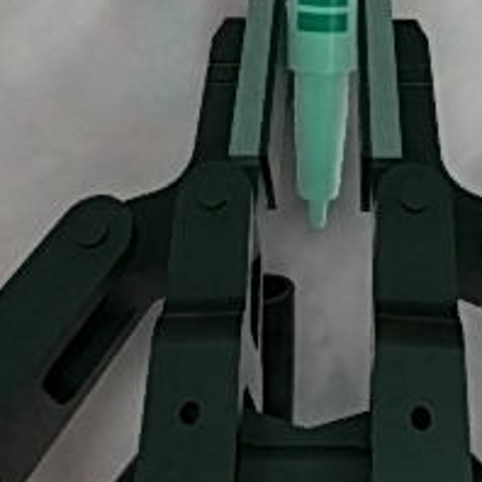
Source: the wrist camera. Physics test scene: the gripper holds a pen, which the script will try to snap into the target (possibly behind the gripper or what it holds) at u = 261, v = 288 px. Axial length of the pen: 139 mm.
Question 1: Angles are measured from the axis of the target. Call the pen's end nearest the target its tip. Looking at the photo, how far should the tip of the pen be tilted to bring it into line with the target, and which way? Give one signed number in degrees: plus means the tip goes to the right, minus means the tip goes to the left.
3°

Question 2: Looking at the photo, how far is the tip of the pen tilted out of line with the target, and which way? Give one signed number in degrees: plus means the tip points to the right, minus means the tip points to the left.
-3°

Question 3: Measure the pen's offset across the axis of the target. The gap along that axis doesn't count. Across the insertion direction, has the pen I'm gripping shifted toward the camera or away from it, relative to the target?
It has shifted toward the camera.

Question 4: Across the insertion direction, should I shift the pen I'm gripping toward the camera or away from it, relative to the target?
I should shift it away from the camera.

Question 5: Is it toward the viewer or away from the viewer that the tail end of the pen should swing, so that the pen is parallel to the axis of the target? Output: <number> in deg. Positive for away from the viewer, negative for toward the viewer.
+6

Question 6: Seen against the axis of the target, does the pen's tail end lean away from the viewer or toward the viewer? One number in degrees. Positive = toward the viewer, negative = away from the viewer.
+6
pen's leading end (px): (317, 227)
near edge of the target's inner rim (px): (260, 300)
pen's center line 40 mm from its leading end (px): (322, 51)
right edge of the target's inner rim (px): (287, 286)
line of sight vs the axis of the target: 66 degrees

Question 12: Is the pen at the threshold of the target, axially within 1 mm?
no
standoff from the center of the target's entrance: 16.7 mm
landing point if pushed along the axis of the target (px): (319, 303)
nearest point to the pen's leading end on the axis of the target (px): (259, 215)
